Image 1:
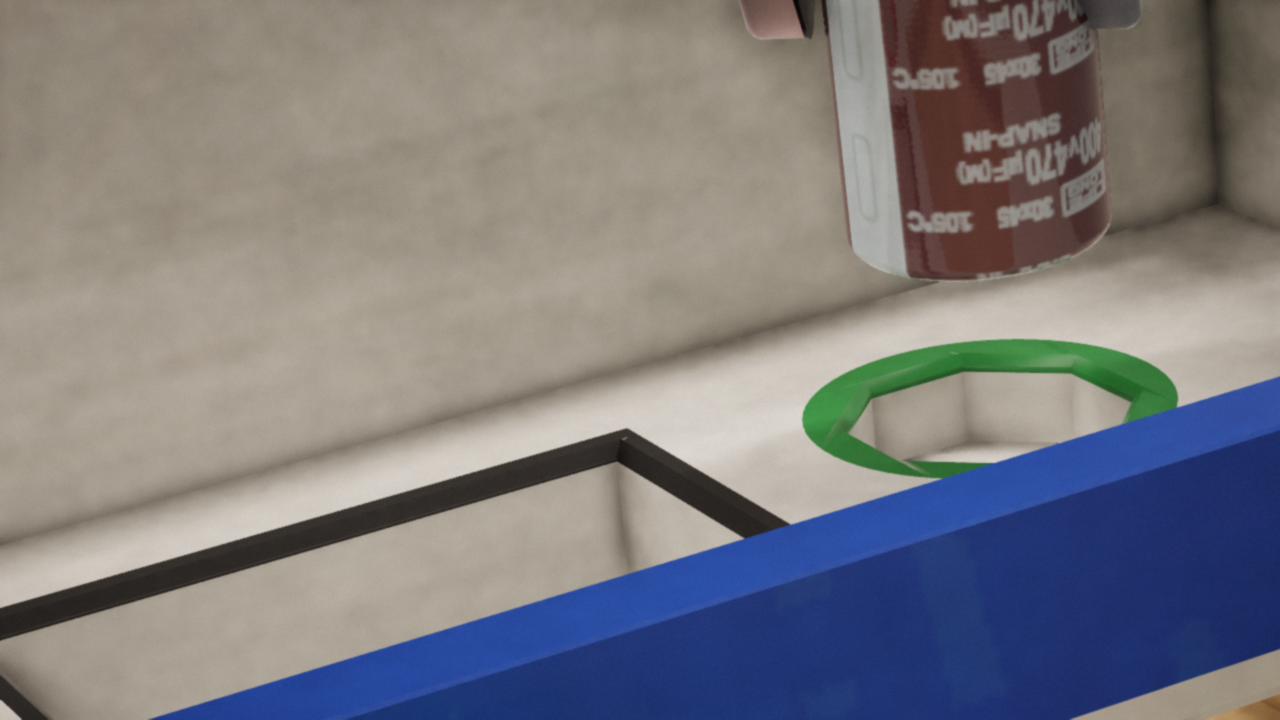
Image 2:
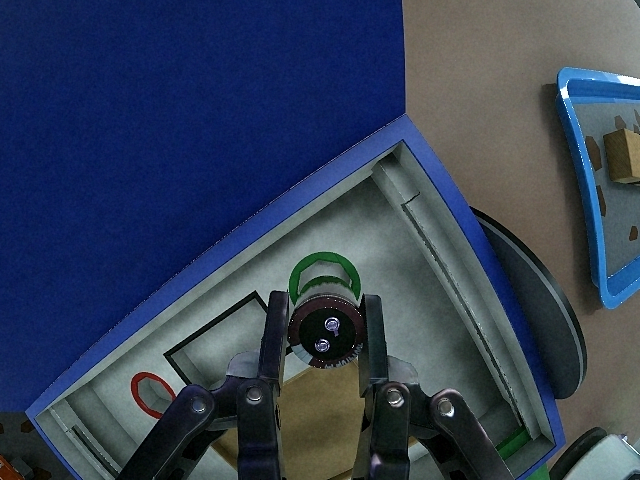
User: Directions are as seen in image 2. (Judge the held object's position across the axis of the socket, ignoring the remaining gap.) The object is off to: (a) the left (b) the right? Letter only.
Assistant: b

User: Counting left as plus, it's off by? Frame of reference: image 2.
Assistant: -0.6 mm

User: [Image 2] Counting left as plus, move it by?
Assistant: 0.6 mm

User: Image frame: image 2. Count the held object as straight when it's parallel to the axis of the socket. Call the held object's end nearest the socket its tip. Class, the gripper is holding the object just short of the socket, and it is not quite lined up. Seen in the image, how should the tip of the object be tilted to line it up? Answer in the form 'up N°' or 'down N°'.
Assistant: down 2°

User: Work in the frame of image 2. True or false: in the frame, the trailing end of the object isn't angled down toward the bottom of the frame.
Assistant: False

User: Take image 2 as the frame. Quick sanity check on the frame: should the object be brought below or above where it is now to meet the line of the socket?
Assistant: Above

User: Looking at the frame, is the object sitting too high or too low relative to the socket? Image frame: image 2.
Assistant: Too low
